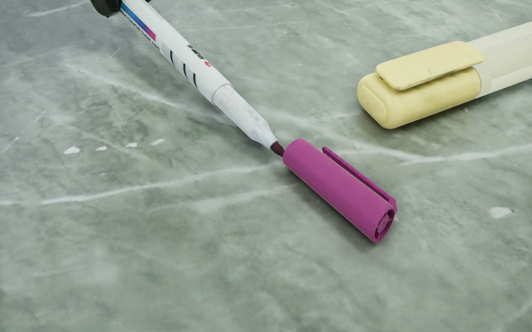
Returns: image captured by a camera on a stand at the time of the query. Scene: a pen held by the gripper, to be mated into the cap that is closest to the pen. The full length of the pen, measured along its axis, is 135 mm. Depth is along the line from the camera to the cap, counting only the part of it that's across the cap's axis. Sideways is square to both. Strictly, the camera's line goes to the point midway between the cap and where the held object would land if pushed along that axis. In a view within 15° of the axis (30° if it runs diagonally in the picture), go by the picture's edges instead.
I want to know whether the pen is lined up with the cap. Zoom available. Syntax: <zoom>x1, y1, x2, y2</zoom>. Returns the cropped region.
<zoom>210, 80, 310, 180</zoom>
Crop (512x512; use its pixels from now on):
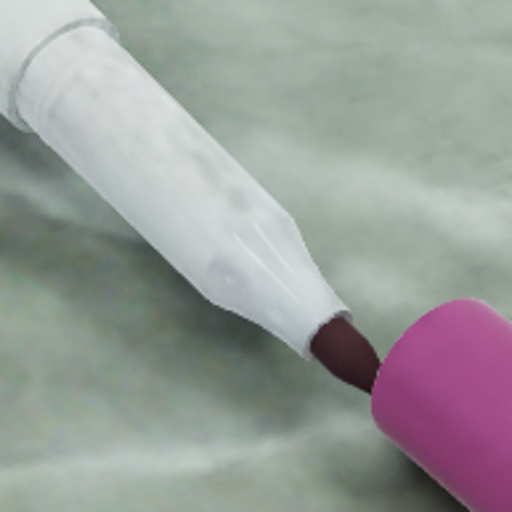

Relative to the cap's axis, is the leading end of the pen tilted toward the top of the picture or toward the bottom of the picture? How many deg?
down, 4 deg

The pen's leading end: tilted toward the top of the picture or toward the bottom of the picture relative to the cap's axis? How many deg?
down, 4 deg

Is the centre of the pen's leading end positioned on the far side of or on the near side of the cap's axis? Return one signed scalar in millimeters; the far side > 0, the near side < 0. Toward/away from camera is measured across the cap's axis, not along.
-2

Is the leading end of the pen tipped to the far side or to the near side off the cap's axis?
far side

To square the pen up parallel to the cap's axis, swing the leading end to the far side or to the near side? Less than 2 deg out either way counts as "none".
near side
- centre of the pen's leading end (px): (383, 389)
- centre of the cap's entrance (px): (433, 367)
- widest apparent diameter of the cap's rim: 141 px
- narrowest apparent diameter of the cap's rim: 78 px
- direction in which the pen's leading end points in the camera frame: [0.62, 0.64, -0.45]
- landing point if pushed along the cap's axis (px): (391, 397)
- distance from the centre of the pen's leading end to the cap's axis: 4 mm
